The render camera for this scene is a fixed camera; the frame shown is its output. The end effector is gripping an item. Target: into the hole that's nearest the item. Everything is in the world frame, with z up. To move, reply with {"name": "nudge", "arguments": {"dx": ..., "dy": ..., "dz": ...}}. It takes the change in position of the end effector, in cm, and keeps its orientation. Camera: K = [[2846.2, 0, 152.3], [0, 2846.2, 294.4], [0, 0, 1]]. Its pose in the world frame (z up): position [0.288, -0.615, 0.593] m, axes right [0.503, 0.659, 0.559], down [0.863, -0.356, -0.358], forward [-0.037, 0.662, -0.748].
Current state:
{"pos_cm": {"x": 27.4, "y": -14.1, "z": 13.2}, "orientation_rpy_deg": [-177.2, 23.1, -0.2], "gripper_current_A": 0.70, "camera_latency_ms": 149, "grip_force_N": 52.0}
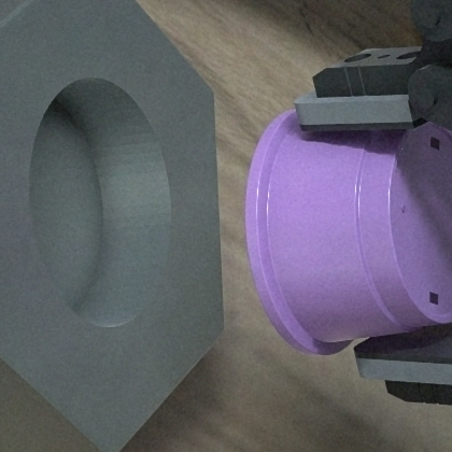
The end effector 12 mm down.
{"name": "nudge", "arguments": {"dx": 0.0, "dy": 0.0, "dz": -1.2}}
